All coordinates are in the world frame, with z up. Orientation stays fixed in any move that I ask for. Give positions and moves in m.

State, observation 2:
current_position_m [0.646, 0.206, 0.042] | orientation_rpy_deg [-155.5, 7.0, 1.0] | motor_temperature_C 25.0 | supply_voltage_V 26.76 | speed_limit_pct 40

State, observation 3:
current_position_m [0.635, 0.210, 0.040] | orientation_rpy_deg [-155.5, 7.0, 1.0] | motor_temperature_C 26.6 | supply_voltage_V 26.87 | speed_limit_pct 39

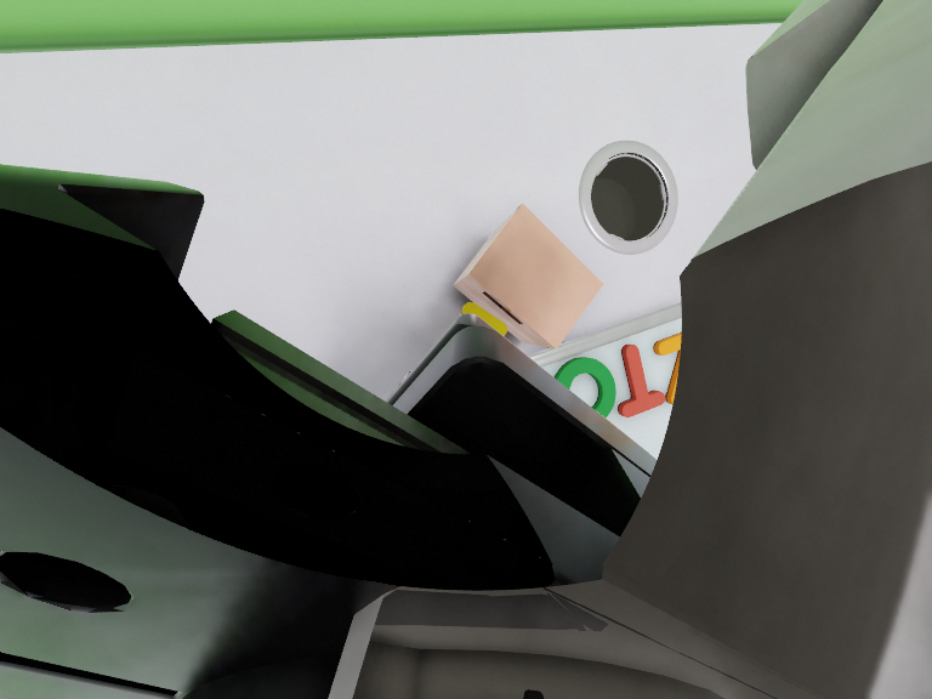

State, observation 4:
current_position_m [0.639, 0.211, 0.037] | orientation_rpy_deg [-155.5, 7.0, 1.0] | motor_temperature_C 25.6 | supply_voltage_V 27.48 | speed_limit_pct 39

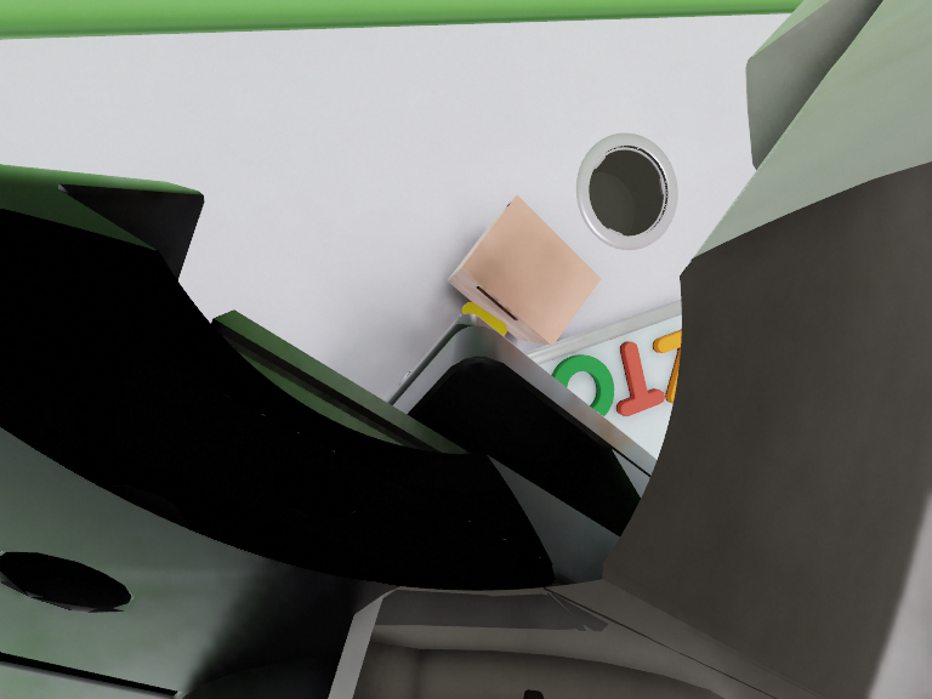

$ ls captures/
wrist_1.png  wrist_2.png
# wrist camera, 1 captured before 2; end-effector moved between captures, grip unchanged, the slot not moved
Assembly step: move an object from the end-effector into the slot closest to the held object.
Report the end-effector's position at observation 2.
[0.646, 0.206, 0.042]
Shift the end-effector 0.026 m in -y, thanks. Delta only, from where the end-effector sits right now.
[0.000, -0.026, 0.000]
